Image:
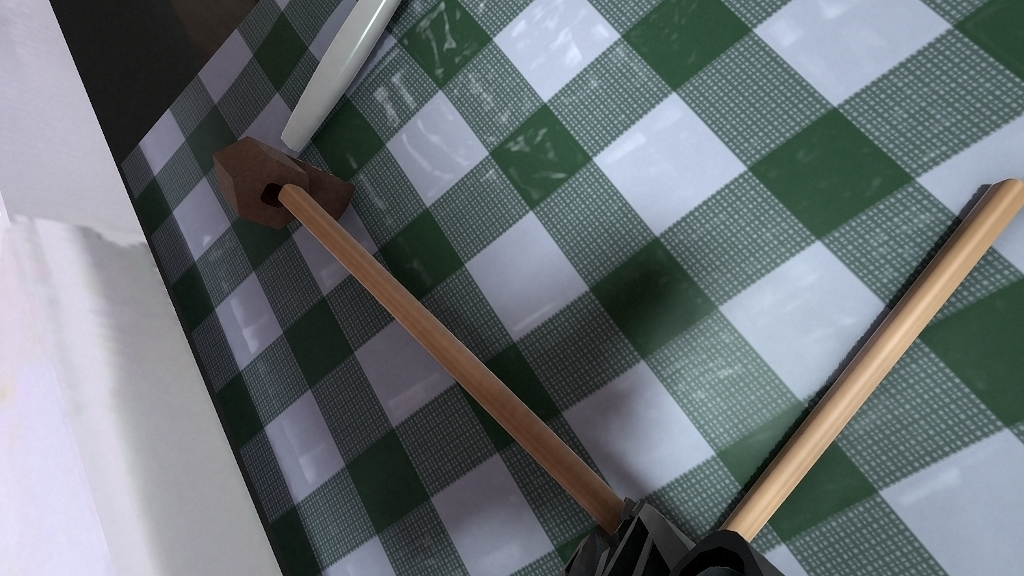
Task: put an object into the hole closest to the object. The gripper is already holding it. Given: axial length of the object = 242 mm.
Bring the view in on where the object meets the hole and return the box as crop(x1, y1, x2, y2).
crop(230, 150, 340, 260)
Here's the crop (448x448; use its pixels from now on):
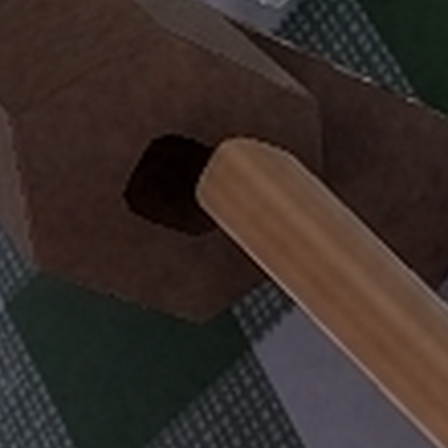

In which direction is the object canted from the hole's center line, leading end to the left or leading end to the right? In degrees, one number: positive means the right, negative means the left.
-6

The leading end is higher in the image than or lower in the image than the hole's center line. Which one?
Higher

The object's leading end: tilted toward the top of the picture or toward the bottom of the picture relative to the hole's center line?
Up

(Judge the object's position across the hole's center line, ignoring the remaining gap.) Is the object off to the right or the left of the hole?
It's off to the right.

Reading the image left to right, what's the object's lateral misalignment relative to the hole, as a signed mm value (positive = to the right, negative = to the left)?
+3.1 mm
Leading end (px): x=238, y=171
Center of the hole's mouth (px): x=184, y=185
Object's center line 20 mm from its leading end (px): x=405, y=337
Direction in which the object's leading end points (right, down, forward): [-0.73, -0.63, 0.28]
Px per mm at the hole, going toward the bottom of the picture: 13.7
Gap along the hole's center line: 3.7 mm
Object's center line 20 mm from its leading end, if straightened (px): x=355, y=288
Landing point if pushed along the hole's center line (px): x=219, y=152
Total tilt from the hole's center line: 16°
